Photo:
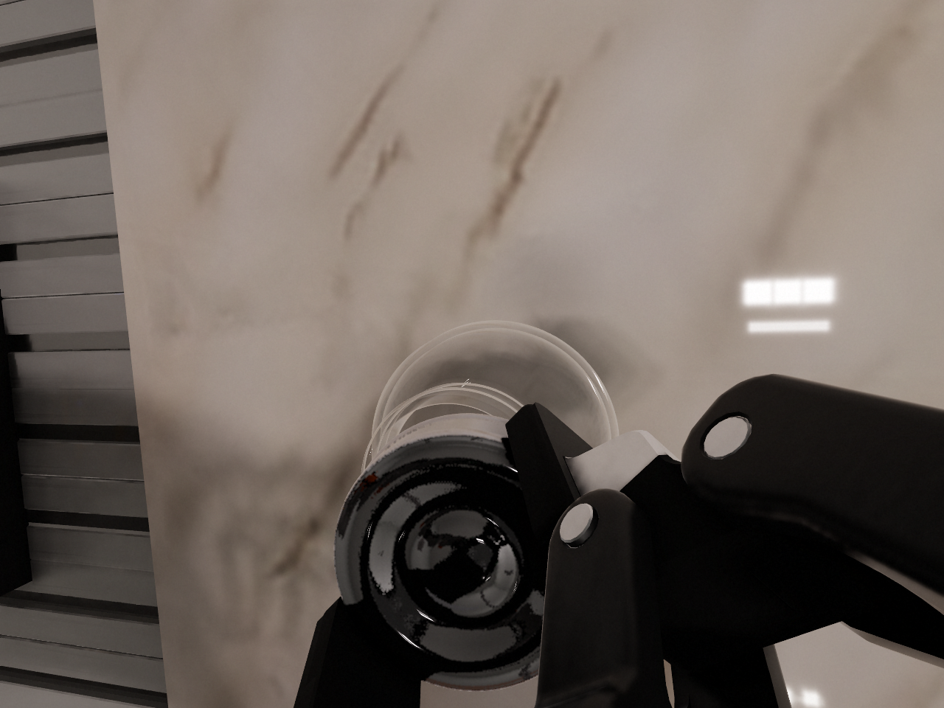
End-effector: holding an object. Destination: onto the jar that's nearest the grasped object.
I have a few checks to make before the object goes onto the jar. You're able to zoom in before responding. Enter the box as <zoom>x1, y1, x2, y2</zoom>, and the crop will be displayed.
<zoom>230, 228, 710, 708</zoom>
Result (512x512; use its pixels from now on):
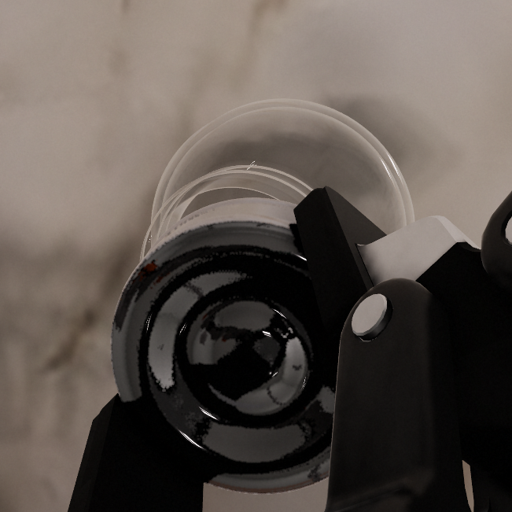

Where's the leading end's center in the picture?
(258, 328)

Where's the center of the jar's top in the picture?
(235, 283)

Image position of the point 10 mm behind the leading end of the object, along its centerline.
(250, 351)

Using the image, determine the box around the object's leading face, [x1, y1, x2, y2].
[129, 197, 394, 453]

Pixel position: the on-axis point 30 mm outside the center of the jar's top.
(186, 341)

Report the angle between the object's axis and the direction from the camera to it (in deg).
25

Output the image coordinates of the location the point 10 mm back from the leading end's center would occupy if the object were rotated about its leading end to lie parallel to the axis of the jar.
(244, 351)

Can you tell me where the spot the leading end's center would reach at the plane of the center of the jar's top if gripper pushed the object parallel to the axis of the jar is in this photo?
(274, 302)

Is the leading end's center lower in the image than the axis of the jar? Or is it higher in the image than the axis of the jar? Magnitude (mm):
3.5 mm lower

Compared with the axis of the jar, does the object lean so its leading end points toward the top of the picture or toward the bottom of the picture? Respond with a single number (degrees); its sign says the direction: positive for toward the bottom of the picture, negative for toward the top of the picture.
0

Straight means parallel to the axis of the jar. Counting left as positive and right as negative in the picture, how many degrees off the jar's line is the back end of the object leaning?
-6°
